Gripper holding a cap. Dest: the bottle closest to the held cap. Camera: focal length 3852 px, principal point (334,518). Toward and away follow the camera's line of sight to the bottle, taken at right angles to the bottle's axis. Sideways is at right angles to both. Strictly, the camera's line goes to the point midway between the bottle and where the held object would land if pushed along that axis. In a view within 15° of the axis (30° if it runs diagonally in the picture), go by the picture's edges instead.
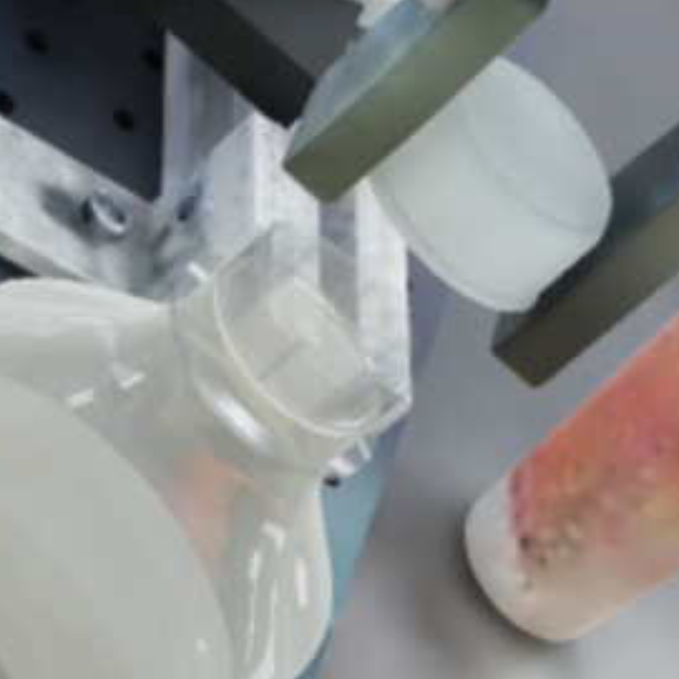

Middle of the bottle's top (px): (340,309)
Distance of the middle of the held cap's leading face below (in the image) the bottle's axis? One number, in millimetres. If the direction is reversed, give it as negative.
0
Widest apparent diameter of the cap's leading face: 257 px
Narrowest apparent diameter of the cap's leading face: 125 px
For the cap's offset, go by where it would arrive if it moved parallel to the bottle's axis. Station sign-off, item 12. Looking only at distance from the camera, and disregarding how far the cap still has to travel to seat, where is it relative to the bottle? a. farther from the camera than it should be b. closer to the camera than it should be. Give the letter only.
a
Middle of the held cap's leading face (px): (456,205)
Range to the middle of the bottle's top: 44.0 cm
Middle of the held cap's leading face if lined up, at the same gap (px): (445,217)
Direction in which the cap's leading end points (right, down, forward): [-0.65, 0.52, 0.55]
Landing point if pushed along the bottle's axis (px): (352,296)
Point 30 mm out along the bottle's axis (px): (516,155)
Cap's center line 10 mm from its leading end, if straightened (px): (516,153)
